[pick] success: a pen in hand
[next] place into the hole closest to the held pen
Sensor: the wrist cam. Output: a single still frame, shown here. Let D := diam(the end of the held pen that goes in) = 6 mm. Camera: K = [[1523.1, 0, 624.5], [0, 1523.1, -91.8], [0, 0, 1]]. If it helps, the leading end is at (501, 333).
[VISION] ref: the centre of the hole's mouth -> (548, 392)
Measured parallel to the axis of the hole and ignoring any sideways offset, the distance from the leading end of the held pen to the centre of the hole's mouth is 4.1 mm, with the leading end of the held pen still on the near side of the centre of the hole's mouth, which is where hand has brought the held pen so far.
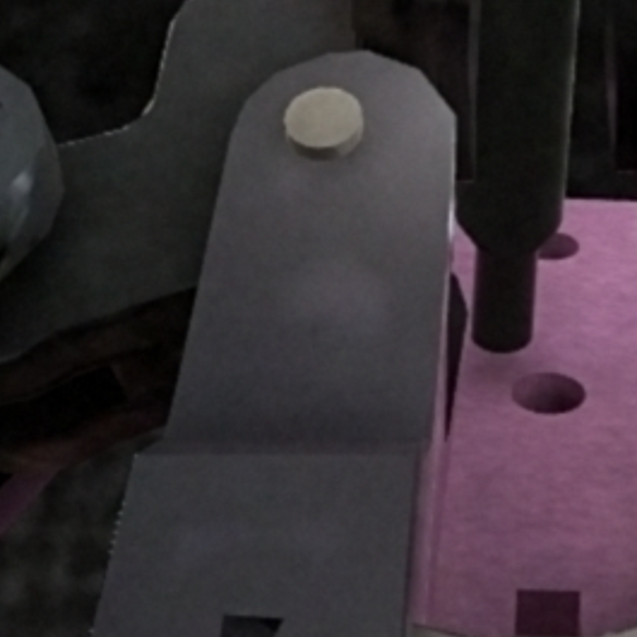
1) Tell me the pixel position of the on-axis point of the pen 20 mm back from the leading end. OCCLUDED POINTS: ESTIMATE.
(512, 148)
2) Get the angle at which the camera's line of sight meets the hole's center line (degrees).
57 degrees
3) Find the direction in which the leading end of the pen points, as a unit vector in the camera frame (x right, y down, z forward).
[-0.08, 0.93, 0.35]
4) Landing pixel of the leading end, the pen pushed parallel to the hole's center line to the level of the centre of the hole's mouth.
(499, 372)
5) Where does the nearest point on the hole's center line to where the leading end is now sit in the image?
(550, 353)
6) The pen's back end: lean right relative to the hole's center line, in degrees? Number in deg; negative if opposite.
1
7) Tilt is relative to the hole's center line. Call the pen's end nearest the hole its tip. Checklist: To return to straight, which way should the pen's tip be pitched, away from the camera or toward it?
The tip should be pitched 5° toward the camera.
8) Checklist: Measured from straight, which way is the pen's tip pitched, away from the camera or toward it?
The tip is pitched 5° away from the camera.
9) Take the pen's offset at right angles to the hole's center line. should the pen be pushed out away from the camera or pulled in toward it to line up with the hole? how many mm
pulled in toward the camera, 3.1 mm
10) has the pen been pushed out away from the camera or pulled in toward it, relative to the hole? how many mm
pushed out away from the camera, 3.1 mm
